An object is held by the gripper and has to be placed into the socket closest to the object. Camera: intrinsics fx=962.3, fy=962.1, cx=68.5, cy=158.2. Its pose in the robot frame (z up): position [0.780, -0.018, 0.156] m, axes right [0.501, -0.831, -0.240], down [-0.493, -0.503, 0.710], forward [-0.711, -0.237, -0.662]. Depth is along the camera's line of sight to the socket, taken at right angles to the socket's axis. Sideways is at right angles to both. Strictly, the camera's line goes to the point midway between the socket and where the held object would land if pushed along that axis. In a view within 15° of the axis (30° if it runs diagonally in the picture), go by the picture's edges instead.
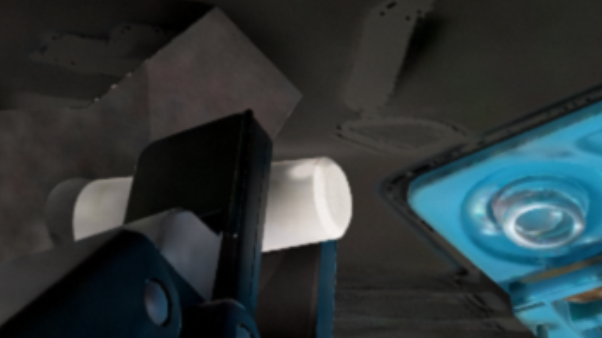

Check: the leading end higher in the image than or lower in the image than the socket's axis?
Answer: lower
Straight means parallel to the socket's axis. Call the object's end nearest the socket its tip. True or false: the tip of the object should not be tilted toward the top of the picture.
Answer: True
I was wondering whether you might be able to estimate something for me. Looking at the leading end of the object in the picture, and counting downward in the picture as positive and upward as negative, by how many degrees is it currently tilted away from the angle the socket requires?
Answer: -25°
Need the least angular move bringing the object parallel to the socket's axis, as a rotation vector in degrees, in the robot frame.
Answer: [0, 7, 25]
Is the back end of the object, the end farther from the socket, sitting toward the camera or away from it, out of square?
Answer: Away from it
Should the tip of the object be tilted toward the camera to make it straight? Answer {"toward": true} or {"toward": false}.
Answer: {"toward": false}
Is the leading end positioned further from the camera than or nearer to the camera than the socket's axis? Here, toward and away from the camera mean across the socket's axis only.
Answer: nearer
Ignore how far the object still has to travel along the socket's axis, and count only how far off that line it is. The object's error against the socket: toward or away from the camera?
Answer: Toward
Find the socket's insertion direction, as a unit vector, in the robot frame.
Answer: [-1.00, 0.00, 0.00]
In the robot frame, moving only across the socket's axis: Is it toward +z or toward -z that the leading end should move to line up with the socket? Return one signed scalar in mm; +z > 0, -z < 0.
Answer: -2.9
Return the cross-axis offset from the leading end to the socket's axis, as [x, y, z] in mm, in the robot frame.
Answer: [0.0, -0.1, -2.9]
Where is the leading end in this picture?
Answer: (103, 229)
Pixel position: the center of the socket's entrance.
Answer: (94, 228)
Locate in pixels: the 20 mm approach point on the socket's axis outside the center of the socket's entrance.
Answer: (156, 175)
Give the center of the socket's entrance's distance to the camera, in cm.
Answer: 17.7 cm
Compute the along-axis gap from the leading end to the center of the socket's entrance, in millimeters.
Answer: 4.2 mm
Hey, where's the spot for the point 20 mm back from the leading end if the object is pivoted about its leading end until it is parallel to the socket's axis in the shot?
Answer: (167, 175)
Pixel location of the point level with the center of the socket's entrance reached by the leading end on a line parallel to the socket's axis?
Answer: (90, 239)
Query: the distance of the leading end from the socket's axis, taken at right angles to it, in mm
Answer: 2.9 mm
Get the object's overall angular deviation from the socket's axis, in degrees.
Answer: 25 degrees
